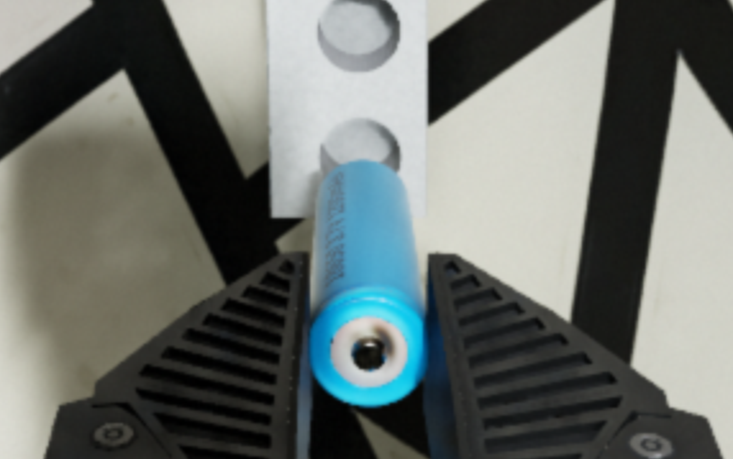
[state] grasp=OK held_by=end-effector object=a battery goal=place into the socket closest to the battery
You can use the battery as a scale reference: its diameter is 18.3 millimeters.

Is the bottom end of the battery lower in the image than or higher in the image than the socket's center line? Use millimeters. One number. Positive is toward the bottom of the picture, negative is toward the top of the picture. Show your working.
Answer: Leading end at [362, 202], socket at [359, 157]
Gap along the axis ≈ 48.6 mm
Pushed straight in, it lands at [359, 146]
Its miss has a component of 11.5 px toward the top of the picture
Scale that way ≈ 4.11 px/mm
Offset = 11.5 / 4.11 = 2.8 mm
Answer: -2.8
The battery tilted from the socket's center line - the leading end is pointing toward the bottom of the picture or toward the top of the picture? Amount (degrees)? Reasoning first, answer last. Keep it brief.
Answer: Leading end at [362, 202]
50 mm back along its center line: [366, 306]
If it were straight, that would be at [367, 288]
The difference has a component of 17.9 px toward the bottom of the picture
At about 5.94 px/mm, that's 17.9 / 5.94 = 3.0 mm
Its tail end leans asin(3.0 / 50) = 3° that way, so its leading end points toward the top of the picture
Answer: 3° up
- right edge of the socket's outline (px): [401, 158]
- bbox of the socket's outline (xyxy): [319, 117, 401, 197]
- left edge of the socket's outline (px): [319, 156]
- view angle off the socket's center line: 14°
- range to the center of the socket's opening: 29.8 cm
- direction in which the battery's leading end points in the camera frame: [0.09, -0.27, 0.96]
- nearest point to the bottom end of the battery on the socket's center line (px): [363, 216]
